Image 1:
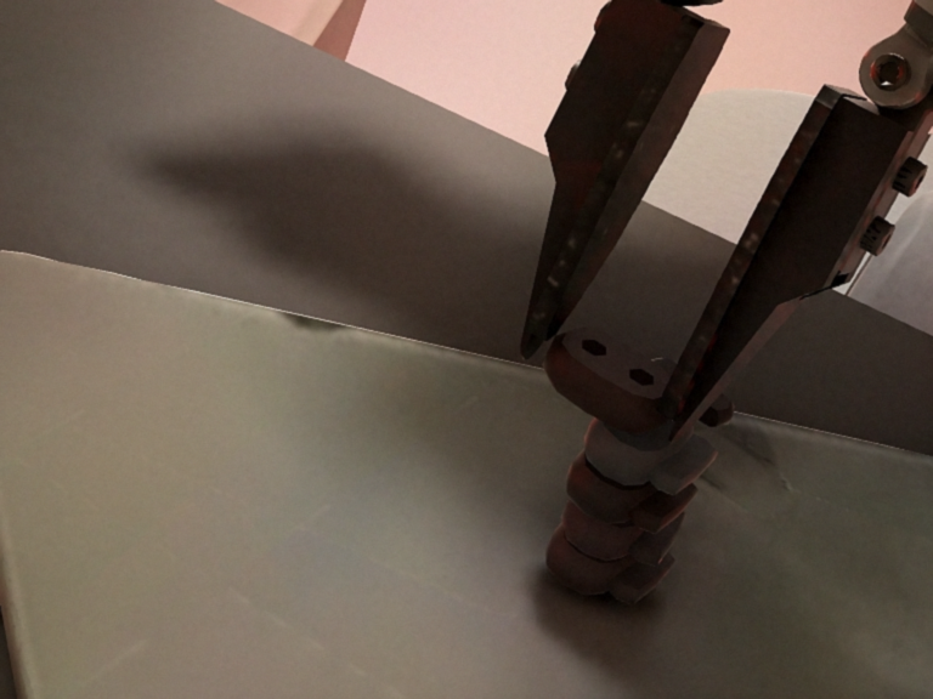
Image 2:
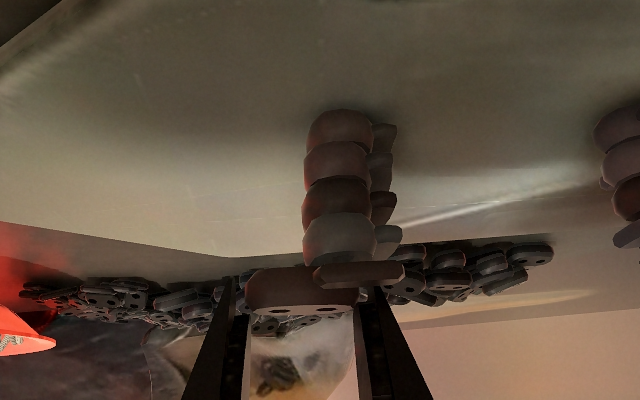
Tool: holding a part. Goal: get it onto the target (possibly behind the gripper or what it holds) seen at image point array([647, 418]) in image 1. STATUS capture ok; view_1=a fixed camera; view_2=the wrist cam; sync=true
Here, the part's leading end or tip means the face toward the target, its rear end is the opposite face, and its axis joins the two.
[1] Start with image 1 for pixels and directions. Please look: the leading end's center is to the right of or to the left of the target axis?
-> Left
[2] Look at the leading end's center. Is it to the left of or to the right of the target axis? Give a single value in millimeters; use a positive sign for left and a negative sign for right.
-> 7.8
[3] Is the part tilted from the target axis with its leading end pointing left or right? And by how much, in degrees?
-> Right, 1 deg
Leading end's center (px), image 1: [602, 397]
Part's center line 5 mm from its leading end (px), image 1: [613, 373]
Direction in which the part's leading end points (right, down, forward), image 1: [-0.30, 0.78, 0.55]
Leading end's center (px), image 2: [302, 273]
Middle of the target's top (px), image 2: [340, 264]
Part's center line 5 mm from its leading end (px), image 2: [302, 298]
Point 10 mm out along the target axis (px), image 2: [344, 316]
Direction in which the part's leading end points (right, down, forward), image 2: [-0.05, -0.93, 0.36]
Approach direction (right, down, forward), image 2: [-0.07, -0.93, 0.36]
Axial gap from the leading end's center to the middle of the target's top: 0.7 mm
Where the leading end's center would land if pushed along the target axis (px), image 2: [301, 270]
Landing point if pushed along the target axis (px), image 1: [601, 400]
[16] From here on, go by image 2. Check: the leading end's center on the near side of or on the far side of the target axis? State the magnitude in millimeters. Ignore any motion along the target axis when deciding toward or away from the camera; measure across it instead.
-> Far side, 2.4 mm
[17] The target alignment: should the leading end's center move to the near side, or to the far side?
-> Near side
